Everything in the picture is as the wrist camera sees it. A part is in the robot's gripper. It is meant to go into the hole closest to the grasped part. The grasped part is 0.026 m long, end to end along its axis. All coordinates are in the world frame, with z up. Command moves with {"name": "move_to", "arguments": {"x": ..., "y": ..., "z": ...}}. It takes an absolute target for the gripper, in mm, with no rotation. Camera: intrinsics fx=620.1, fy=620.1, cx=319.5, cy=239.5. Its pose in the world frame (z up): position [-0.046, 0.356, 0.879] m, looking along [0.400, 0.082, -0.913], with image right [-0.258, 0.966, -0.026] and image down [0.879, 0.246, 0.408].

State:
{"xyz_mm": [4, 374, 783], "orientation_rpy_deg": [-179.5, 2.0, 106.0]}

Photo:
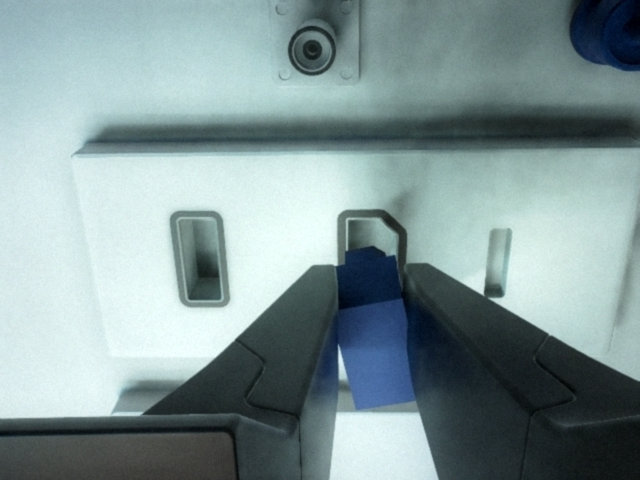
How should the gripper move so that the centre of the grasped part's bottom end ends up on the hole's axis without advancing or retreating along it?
{"name": "move_to", "arguments": {"x": 1, "y": 373, "z": 783}}
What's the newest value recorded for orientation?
[-179.5, 2.0, 106.0]
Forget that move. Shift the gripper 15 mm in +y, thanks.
{"name": "move_to", "arguments": {"x": 4, "y": 389, "z": 783}}
